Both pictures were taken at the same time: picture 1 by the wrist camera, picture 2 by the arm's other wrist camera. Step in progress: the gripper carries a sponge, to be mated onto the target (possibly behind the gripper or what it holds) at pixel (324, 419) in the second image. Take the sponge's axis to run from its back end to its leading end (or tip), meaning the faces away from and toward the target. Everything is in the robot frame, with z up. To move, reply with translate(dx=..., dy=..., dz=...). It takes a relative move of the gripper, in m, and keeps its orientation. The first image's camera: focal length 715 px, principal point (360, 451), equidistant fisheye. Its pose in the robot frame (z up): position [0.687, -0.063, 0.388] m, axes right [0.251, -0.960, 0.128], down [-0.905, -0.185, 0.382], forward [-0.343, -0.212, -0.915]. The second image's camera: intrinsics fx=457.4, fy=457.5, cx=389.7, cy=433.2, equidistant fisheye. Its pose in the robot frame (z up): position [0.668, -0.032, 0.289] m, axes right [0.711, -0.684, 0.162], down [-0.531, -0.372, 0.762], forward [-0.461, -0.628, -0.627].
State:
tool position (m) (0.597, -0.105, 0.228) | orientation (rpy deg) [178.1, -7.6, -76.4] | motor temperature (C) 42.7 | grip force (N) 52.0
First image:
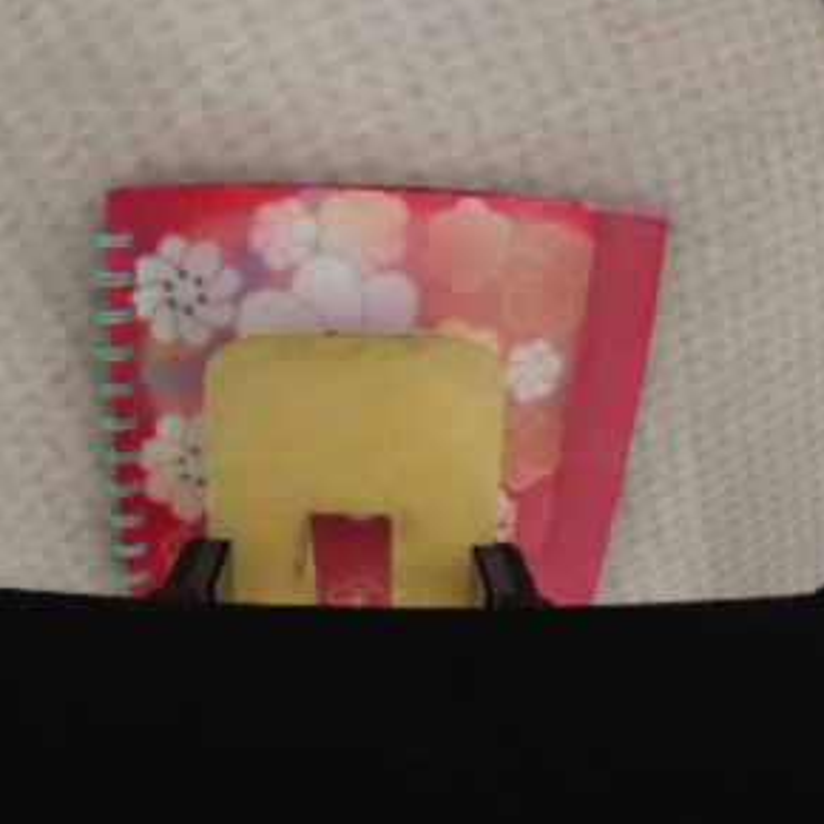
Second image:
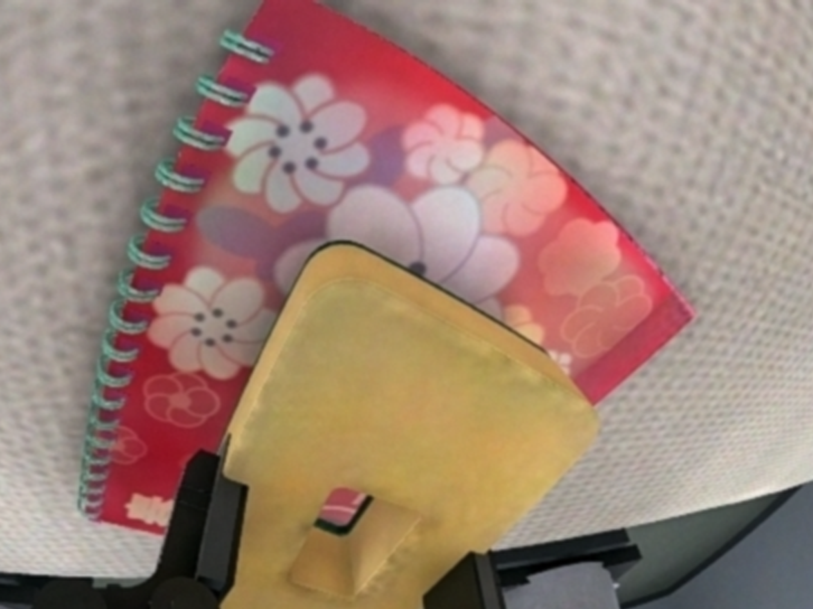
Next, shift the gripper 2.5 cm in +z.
translate(dx=0.000, dy=0.000, dz=0.025)
